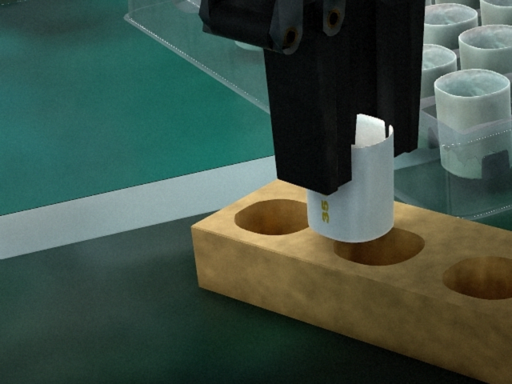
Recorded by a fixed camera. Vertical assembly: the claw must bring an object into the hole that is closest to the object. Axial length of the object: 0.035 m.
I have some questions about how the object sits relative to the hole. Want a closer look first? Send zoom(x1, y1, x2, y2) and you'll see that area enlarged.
zoom(210, 114, 480, 384)
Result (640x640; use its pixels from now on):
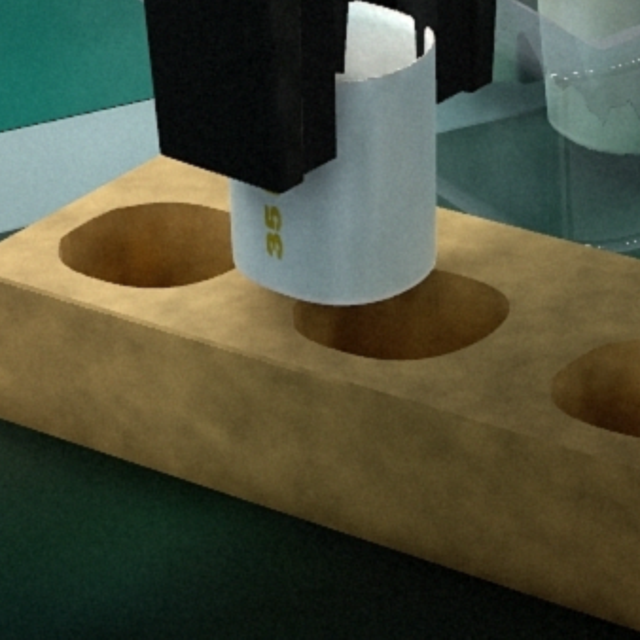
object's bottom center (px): (332, 262)
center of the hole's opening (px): (398, 311)
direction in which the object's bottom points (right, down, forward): [0.05, 0.90, 0.44]
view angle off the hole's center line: 64.0°
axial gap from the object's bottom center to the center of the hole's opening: 7.0 mm
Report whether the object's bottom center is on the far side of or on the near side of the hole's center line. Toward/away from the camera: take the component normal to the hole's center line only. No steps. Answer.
far side
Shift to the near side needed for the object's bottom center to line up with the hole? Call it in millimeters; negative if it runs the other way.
3.6
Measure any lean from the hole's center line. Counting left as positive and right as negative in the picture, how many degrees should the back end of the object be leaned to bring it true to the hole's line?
3.1°
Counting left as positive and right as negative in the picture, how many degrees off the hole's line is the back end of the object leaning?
-3.1°
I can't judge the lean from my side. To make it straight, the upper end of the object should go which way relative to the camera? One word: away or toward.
away
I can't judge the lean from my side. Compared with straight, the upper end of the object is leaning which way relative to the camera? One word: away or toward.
toward
